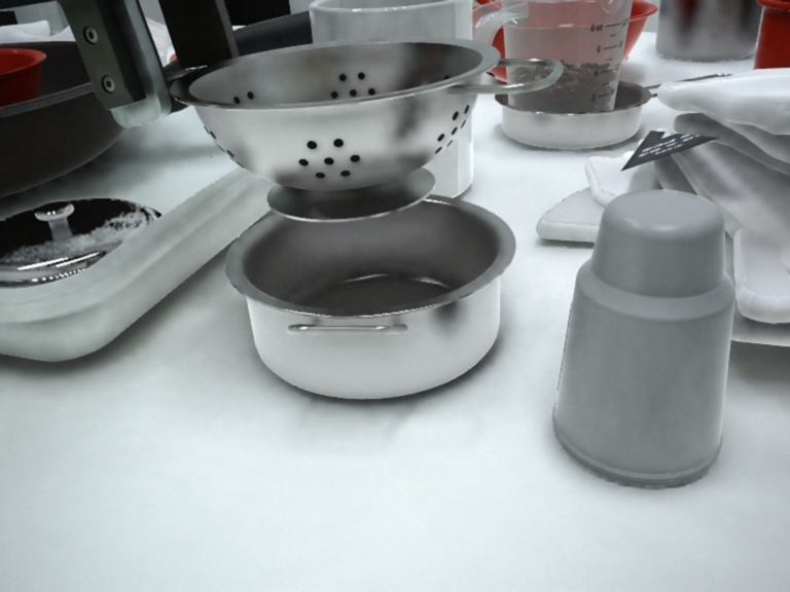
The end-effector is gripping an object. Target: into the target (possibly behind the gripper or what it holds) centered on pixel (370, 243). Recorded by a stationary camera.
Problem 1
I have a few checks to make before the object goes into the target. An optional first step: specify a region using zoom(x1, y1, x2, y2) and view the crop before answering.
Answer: zoom(140, 0, 630, 490)
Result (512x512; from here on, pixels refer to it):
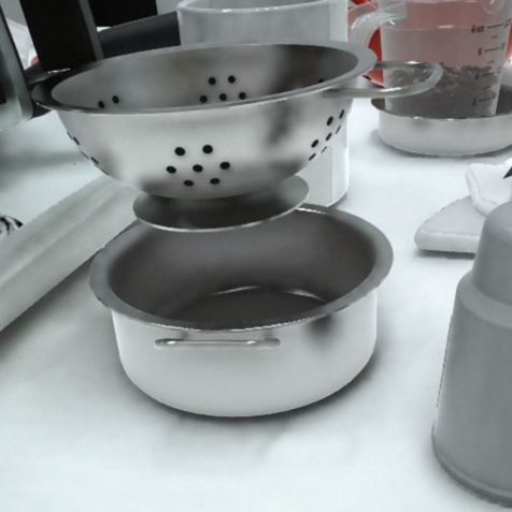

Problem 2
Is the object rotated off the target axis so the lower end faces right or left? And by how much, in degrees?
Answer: 1° right

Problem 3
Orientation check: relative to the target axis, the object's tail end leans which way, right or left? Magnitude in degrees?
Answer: 1° left
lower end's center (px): [221, 197]
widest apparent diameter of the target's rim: 273 px
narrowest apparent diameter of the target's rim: 114 px
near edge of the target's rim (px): [248, 320]
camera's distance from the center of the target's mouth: 24.5 cm
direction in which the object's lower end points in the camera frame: [0.08, 0.88, 0.48]
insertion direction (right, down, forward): [0.06, 0.87, 0.48]
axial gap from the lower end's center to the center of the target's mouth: 0.0200 m
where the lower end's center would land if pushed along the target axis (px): [226, 254]
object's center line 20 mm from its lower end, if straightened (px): [215, 136]
